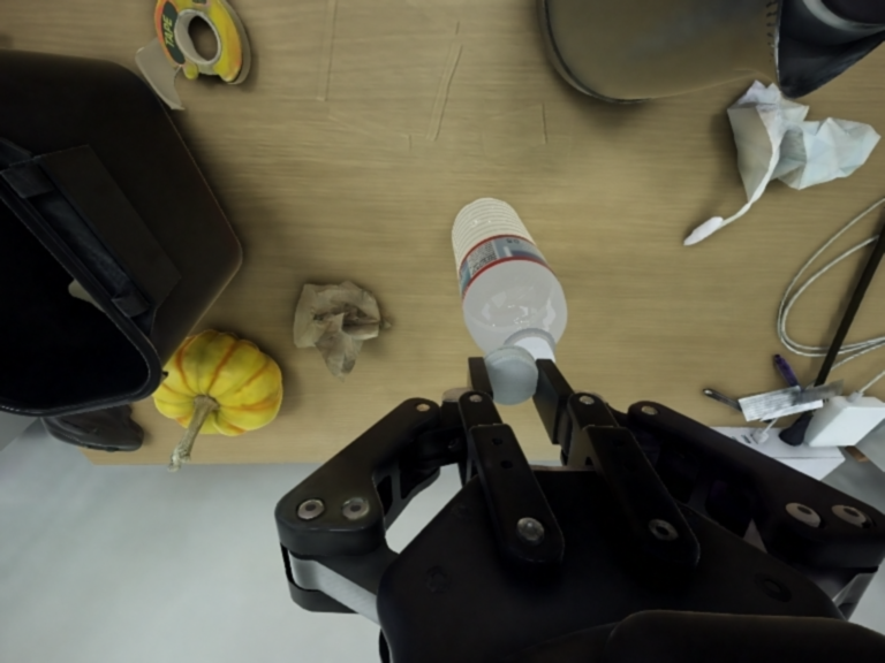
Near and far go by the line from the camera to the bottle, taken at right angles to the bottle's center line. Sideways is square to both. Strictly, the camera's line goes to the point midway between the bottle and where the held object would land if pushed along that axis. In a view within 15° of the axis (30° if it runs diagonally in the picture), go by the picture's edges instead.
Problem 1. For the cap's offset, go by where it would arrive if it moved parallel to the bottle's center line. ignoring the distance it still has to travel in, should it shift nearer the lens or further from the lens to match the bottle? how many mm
further from the lens, 10.1 mm
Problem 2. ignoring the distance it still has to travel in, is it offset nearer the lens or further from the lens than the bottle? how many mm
nearer the lens, 10.1 mm
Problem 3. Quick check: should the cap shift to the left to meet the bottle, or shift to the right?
It should shift to the right.
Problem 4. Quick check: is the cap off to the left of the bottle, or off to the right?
It's off to the left.
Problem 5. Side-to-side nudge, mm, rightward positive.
13.2 mm
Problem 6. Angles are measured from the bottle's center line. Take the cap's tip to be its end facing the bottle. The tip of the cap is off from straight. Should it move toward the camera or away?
toward
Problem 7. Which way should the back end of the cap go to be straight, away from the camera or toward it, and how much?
Away from the camera, 11 degrees.
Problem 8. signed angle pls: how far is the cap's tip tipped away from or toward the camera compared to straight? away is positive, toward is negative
+11°
